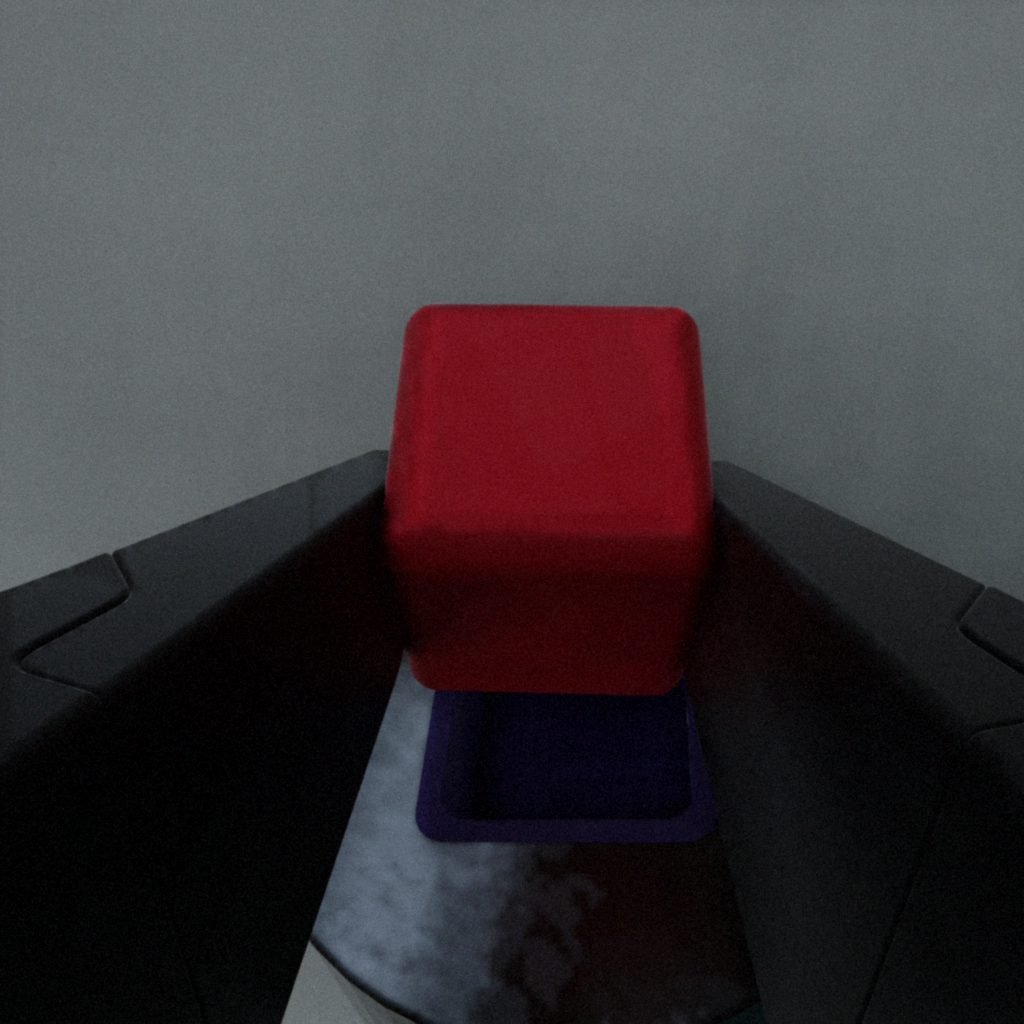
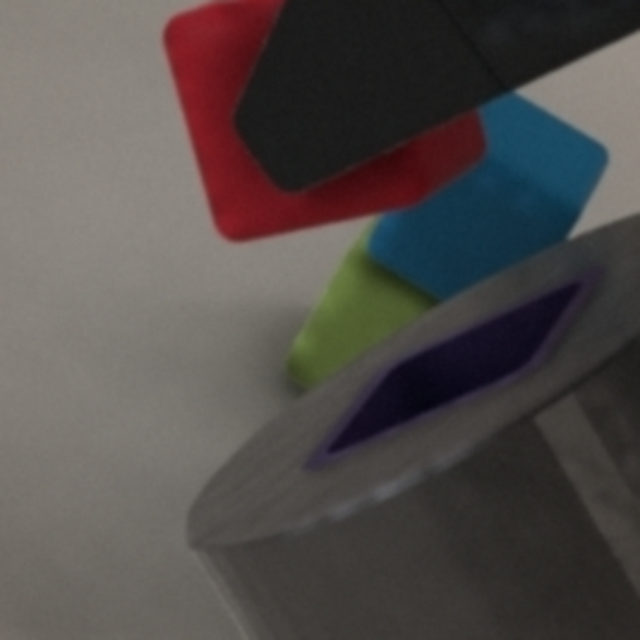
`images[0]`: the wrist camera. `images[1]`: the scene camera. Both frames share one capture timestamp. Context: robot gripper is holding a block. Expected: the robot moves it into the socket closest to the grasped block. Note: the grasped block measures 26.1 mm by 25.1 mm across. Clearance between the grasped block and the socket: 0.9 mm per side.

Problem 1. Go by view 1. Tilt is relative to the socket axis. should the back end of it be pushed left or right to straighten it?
left
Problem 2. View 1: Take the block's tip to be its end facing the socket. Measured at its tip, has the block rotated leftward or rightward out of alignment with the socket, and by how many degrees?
Leftward, 5°
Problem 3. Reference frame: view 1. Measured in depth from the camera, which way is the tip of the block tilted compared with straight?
Away from the camera
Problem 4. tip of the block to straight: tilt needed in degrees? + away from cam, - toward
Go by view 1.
-14°
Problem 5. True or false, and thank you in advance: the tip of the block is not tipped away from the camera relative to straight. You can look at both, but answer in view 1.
False
